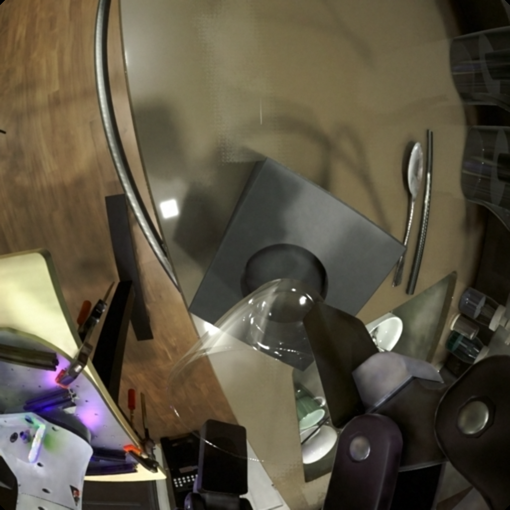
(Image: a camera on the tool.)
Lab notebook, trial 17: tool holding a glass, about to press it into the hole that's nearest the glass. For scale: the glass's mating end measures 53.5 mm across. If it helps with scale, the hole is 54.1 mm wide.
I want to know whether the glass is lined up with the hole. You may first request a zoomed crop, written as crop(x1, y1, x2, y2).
crop(140, 200, 450, 510)
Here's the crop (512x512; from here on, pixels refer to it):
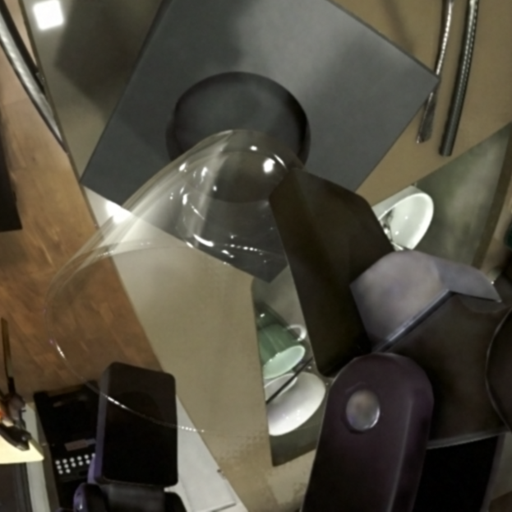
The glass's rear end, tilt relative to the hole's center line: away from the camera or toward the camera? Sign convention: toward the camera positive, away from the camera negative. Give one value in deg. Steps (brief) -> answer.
Leading end at (241, 184)
50 mm back along its center line: (225, 287)
If it were straight, that would be at (229, 287)
The difference has a component of 1.1 px away from the camera
At about 2.58 px/mm, that's 1.1 / 2.58 = 0.4 mm
Its rear end leans asin(0.4 / 50) = 0° that way
Final answer: 0
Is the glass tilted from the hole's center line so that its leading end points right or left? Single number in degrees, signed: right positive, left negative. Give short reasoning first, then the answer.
Leading end at (241, 184)
50 mm back along its center line: (225, 287)
If it were straight, that would be at (229, 287)
The difference has a component of 3.2 px left
At about 3.9 px/mm, that's 3.2 / 3.9 = 0.8 mm
Its rear end leans asin(0.8 / 50) = 1° that way, so its leading end points right
Final answer: 1
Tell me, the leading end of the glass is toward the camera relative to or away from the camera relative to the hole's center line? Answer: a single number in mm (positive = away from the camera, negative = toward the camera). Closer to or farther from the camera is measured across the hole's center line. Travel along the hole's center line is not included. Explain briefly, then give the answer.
Leading end at (241, 184), hole at (237, 142)
Gap along the axis ≈ 10.5 mm
Pushed straight in, it lands at (243, 170)
Its miss has a component of 26.9 px away from the camera
Scale that way ≈ 2.35 px/mm
Offset = 26.9 / 2.35 = 11.4 mm
Final answer: 11.4
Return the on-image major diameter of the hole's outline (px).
145
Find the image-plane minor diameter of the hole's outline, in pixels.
130
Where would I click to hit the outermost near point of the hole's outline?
(244, 71)
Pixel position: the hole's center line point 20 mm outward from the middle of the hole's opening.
(233, 169)
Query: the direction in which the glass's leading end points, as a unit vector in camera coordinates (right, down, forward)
[0.19, -0.33, 0.92]
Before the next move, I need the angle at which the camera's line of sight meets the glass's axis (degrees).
33
